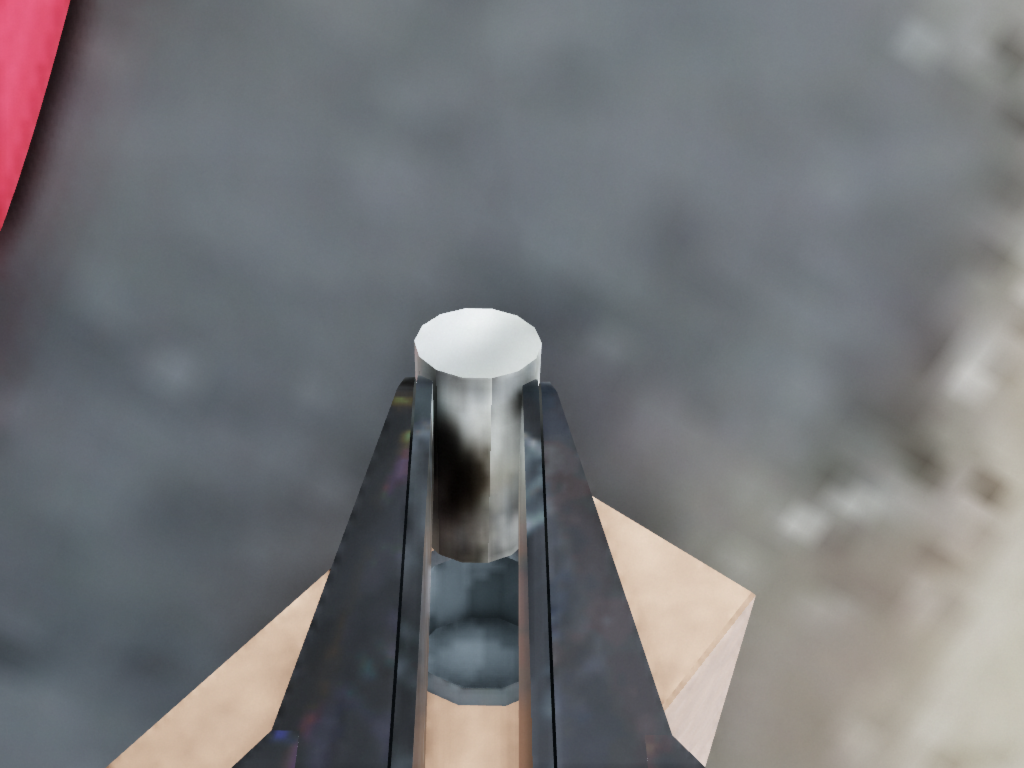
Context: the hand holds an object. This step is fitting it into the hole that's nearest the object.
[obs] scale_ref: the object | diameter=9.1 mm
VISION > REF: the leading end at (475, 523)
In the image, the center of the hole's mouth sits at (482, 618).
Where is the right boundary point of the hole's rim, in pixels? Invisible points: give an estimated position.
(563, 619)
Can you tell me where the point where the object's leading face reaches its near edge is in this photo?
(474, 563)
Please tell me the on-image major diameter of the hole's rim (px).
160 px
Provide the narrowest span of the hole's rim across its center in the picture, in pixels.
134 px
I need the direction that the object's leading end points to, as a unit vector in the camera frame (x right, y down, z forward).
[-0.03, 0.81, 0.59]
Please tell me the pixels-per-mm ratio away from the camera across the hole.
9.1
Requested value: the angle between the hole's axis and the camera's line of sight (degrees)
34°
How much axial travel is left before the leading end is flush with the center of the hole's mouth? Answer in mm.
16.9 mm
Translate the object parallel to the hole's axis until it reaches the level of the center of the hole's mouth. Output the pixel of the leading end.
(474, 641)
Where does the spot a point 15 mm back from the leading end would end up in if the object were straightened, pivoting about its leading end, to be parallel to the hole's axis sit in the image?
(477, 391)
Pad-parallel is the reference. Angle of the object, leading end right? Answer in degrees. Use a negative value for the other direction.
1
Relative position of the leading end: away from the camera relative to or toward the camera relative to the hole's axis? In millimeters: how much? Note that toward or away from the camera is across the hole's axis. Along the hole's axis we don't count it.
toward, 2.5 mm
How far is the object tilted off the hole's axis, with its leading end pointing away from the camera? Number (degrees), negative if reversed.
-9
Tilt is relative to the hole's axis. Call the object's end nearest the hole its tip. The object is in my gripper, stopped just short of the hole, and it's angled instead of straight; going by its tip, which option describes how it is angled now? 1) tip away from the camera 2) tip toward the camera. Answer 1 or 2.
2
